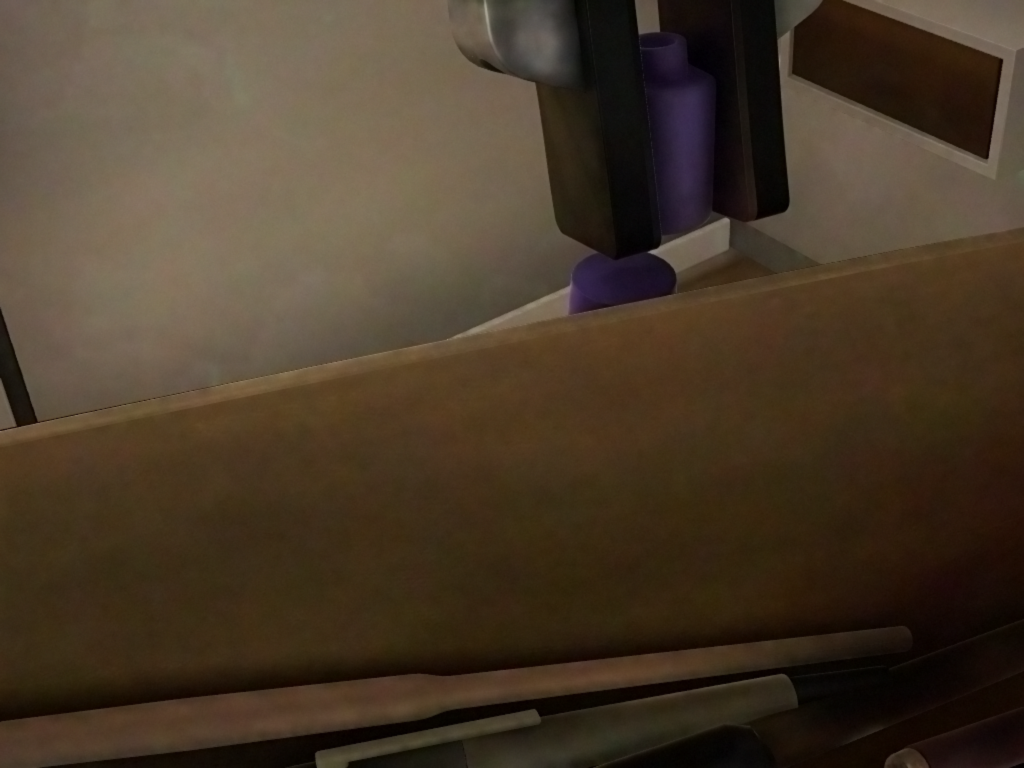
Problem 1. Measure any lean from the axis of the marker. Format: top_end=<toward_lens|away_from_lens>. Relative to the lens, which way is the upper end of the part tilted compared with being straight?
top_end=away_from_lens

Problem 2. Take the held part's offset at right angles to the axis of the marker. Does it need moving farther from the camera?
No.

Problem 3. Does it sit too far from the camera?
Yes.

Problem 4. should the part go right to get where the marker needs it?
no

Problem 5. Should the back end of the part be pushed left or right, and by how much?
Right, 5°

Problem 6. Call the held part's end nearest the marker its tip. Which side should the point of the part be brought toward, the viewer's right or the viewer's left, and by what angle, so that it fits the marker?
The viewer's left, 5°

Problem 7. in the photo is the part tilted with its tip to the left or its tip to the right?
right
